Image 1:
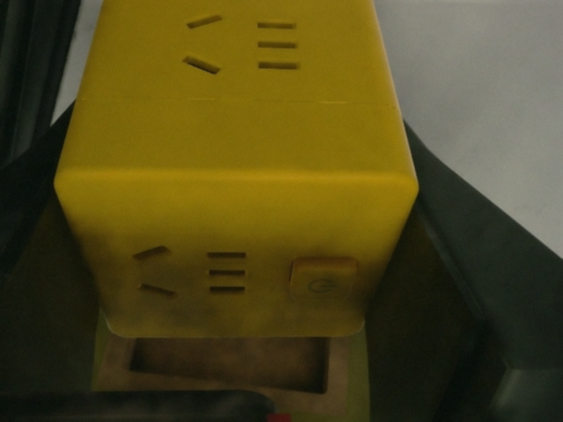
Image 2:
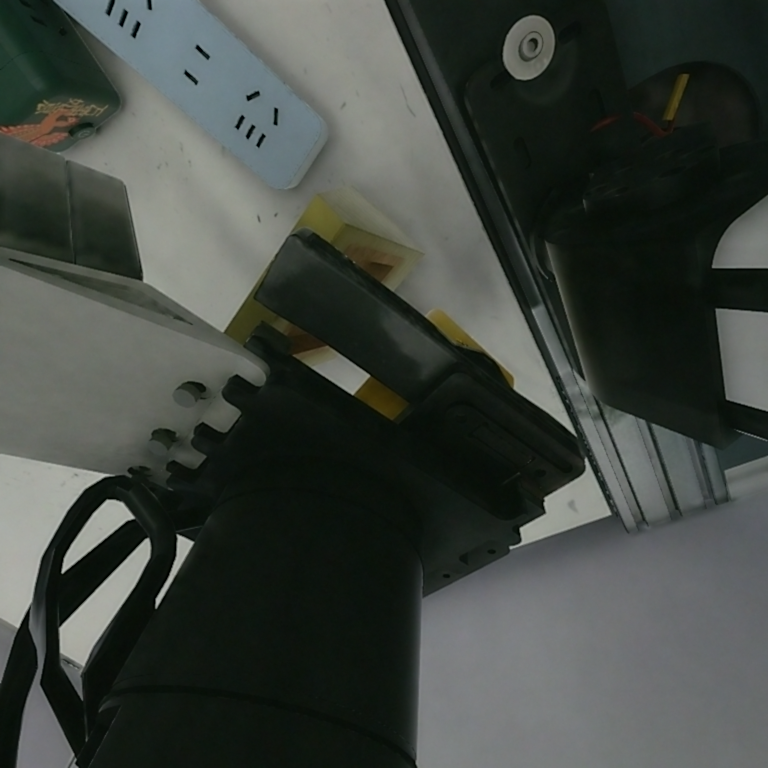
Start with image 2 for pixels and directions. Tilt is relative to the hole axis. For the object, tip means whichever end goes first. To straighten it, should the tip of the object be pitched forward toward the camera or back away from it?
The tip should be pitched back away from the camera.
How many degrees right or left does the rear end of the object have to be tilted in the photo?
4° left.
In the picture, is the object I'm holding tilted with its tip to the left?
Yes
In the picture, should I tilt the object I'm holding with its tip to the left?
No
